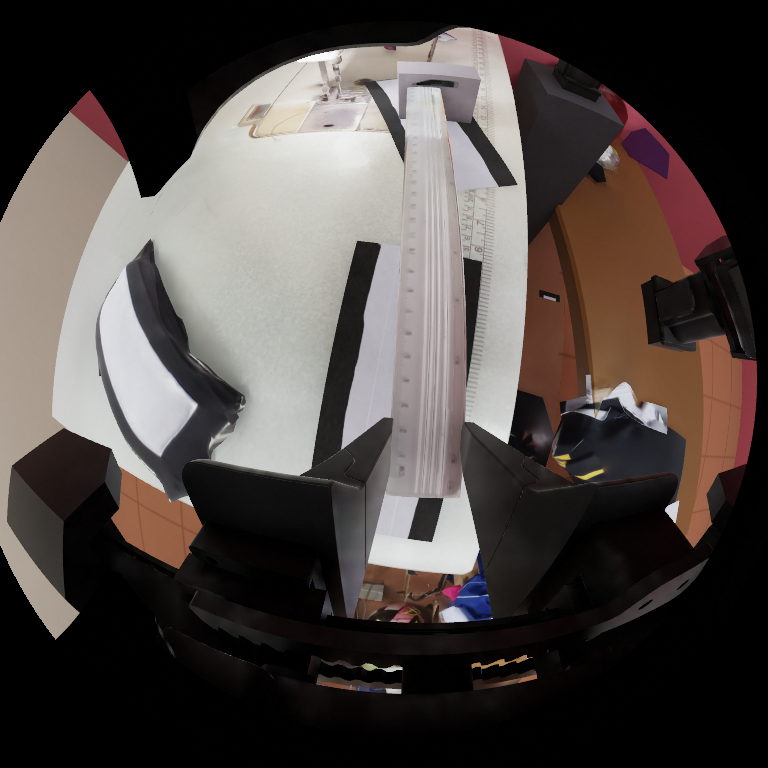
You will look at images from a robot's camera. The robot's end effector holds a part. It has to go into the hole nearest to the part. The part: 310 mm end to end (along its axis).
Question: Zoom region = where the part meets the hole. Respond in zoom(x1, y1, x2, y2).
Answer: zoom(380, 50, 500, 170)
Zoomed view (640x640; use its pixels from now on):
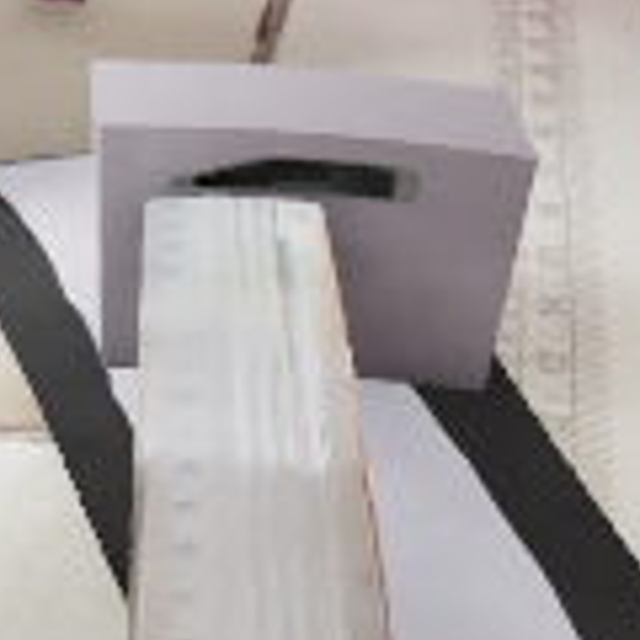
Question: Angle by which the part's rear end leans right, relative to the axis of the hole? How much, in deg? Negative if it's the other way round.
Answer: -1
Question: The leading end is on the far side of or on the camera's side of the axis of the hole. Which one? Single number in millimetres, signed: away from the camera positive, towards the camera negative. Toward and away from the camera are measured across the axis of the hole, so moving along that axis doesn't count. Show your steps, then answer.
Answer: Leading end at [233, 201], hole at [295, 175]
Gap along the axis ≈ 2.4 mm
Pushed straight in, it lands at [232, 195]
Its miss has a component of 14.0 px away from the camera
Scale that way ≈ 4.5 px/mm
Offset = 14.0 / 4.5 = 3.1 mm
Answer: 3.1
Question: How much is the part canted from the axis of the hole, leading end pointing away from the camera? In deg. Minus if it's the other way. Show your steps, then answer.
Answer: Leading end at [233, 201]
50 mm back along its center line: [242, 313]
If it were straight, that would be at [256, 342]
The difference has a component of 28.9 px towards the camera
At about 5.0 px/mm, that's 28.9 / 5.0 = 5.8 mm
Its rear end leans asin(5.8 / 50) = 7° that way, so its leading end points away from the camera
Answer: 7
